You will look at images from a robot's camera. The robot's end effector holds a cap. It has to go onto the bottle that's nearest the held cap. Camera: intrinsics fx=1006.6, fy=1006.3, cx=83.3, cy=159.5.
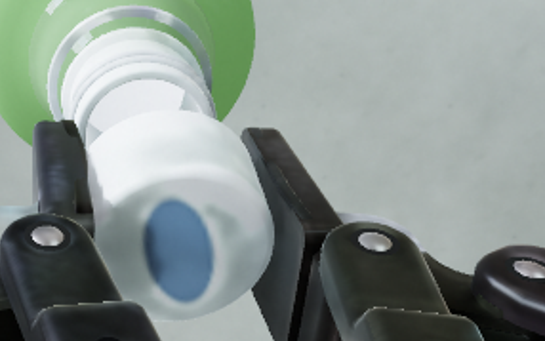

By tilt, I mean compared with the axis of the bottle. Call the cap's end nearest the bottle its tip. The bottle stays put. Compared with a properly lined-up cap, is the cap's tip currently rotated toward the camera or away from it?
The tip is rotated 7.3° toward the camera.

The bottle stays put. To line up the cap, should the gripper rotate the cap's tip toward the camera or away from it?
Rotate the tip 7.3° away from the camera.

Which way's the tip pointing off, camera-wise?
Toward the camera.

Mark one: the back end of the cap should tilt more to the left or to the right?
right
